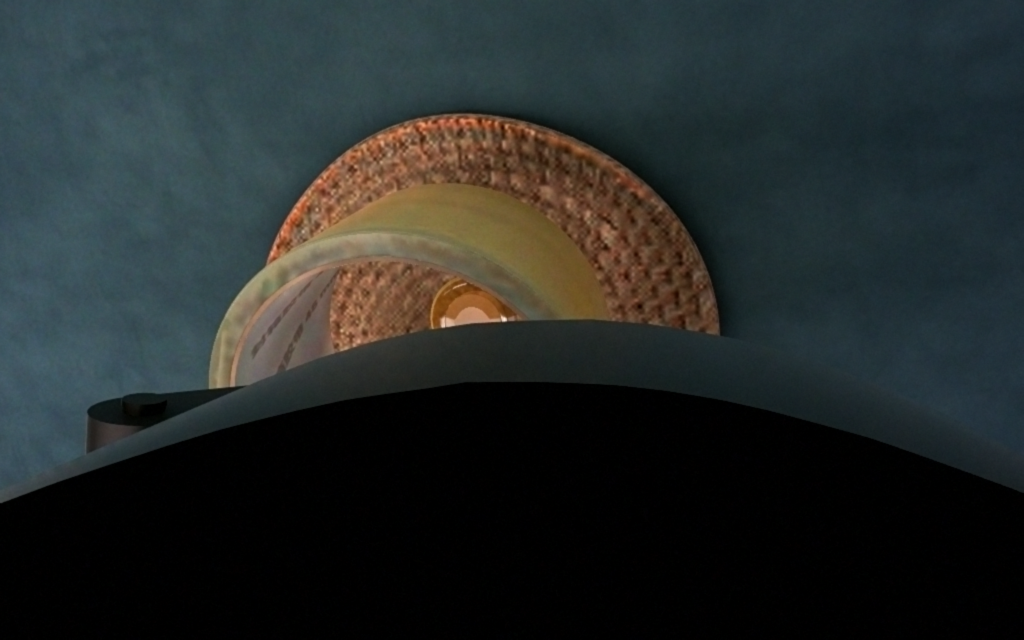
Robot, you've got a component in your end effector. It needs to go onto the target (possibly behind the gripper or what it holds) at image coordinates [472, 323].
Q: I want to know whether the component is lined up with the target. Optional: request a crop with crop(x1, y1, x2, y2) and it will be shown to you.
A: crop(260, 100, 680, 520)
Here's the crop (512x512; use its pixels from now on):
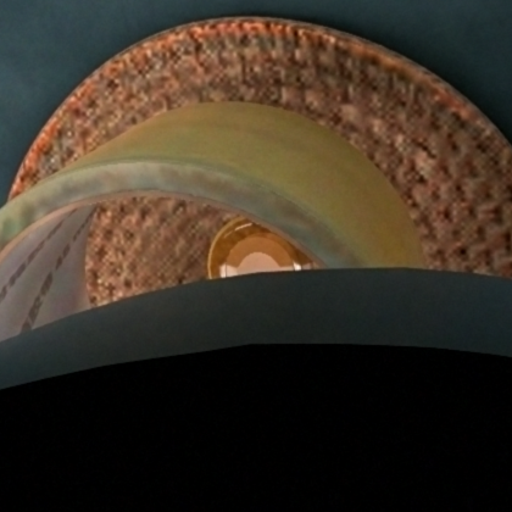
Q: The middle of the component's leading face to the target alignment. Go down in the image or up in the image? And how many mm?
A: 0.0 mm
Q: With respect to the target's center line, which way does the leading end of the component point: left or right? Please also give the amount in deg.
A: left, 3°
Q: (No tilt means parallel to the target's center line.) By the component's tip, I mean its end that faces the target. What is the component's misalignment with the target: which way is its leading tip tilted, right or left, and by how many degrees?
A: Left, 3 degrees
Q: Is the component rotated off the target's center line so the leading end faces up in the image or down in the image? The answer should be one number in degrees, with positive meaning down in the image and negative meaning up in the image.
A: -8
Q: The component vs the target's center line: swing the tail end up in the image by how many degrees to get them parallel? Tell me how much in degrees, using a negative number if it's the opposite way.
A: 8
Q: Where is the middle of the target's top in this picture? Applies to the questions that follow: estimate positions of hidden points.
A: (259, 272)
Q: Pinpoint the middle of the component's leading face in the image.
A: (239, 289)
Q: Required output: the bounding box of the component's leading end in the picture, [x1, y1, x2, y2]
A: [61, 100, 428, 447]
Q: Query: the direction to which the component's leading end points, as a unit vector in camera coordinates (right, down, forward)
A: [0.15, -0.37, 0.92]
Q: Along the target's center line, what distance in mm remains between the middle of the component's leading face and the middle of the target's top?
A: 17.1 mm
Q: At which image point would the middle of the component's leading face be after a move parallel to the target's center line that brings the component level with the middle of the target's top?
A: (258, 272)
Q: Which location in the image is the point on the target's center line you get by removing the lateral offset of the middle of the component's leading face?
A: (240, 288)
